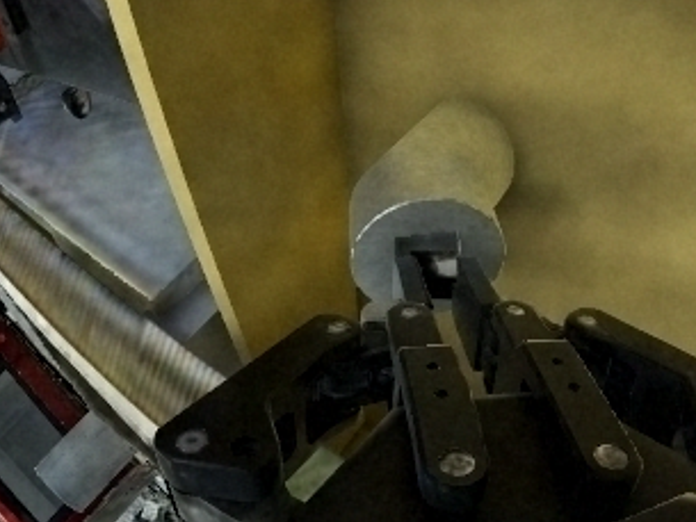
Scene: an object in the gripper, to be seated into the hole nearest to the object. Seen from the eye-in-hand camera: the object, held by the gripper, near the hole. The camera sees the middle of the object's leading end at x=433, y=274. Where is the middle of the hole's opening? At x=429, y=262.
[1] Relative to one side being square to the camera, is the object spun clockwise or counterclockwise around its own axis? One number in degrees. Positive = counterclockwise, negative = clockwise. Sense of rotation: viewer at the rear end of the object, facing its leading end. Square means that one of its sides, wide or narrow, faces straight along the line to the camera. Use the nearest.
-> -14

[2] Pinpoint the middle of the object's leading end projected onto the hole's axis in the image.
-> x=430, y=271

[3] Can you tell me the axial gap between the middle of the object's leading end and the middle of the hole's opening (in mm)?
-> 4.1

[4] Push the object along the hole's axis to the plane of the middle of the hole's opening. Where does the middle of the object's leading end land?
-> x=431, y=266

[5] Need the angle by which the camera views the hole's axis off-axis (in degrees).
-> 43

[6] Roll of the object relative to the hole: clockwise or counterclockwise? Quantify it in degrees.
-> 9° clockwise

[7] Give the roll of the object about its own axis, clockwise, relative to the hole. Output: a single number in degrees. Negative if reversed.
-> 9

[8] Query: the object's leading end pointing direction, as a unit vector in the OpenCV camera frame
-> [0.05, -0.67, 0.74]

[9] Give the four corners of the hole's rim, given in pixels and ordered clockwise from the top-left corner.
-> x=393, y=237, x=461, y=230, x=460, y=285, x=399, y=292

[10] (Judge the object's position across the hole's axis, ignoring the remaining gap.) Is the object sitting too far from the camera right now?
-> Yes

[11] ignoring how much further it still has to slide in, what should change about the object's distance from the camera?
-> make it closer

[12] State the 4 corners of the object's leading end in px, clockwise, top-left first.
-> x=410, y=249, x=462, y=250, x=453, y=297, x=405, y=296

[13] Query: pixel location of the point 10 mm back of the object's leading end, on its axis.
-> x=436, y=293
